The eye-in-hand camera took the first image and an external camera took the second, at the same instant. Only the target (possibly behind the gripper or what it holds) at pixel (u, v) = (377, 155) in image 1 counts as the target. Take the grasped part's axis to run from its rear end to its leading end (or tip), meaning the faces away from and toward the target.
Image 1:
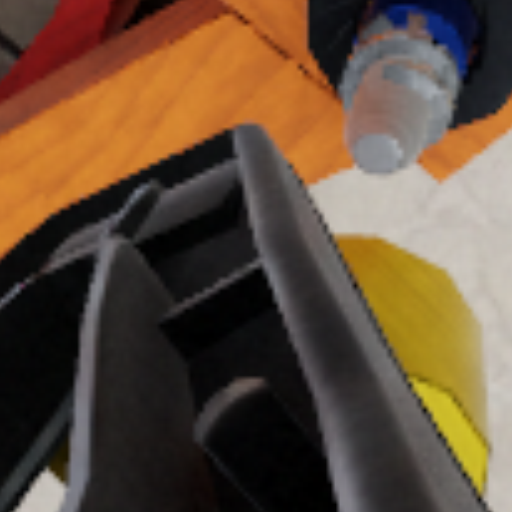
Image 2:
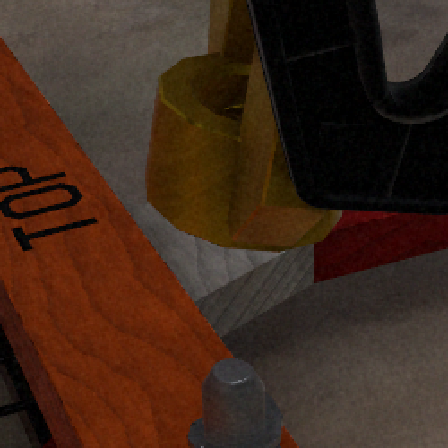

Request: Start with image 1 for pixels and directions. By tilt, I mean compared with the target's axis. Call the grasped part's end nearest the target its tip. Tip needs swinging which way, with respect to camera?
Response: Toward the camera.

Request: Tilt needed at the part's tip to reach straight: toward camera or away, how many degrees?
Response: Toward, 6°

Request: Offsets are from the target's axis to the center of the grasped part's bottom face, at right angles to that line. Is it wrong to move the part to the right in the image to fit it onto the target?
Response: Yes

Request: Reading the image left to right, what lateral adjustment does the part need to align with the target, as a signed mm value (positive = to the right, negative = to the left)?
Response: -1.9 mm

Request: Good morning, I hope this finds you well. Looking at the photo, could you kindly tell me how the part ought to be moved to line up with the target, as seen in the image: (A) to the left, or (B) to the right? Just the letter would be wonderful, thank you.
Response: A

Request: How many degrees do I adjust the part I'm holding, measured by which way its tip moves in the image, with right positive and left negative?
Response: 8°

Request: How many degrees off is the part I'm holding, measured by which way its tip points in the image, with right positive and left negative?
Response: -8°

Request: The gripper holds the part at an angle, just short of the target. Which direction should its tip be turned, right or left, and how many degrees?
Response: Right, 8 degrees
